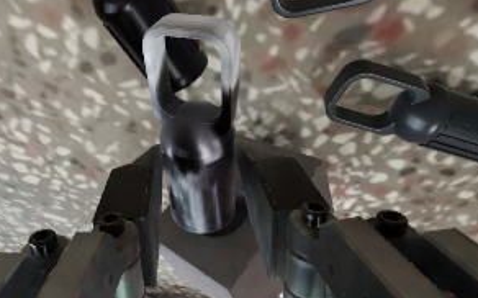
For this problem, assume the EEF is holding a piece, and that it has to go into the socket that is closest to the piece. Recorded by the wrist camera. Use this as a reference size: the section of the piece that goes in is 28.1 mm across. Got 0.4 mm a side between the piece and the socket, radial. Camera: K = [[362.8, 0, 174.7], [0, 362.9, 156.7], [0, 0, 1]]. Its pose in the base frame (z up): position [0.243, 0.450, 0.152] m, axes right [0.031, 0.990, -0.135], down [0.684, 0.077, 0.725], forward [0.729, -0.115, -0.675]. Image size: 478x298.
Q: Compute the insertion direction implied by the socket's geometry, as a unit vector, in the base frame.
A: [0.93, 0.36, 0.00]
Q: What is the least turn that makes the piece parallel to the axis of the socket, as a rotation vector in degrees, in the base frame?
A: [-2, 4, 17]
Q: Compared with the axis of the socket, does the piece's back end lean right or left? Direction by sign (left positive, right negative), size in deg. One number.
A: -17
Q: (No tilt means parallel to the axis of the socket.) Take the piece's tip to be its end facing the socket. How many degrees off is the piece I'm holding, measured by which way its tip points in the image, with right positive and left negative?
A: -17°
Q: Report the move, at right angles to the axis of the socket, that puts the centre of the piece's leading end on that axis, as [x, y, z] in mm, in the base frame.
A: [-0.9, 2.4, -7.9]
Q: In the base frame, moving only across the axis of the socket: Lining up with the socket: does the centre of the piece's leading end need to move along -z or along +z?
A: -z
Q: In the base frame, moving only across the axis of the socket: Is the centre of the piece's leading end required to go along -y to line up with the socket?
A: no
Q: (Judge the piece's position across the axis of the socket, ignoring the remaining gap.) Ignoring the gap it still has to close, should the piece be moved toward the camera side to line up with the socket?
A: No
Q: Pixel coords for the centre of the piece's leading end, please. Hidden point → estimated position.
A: (202, 207)
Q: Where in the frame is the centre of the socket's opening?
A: (219, 210)
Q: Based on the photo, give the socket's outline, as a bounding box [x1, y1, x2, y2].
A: [191, 185, 249, 237]
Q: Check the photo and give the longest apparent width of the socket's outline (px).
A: 62
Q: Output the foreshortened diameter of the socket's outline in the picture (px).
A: 48
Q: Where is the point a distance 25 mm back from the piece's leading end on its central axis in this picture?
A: (199, 165)
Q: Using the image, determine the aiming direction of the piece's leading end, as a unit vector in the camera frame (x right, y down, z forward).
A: [0.09, 0.74, 0.67]
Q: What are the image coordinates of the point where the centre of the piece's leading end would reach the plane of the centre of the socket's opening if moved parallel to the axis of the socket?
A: (212, 225)
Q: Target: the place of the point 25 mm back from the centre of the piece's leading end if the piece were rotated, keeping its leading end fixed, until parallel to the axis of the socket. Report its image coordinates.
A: (180, 170)
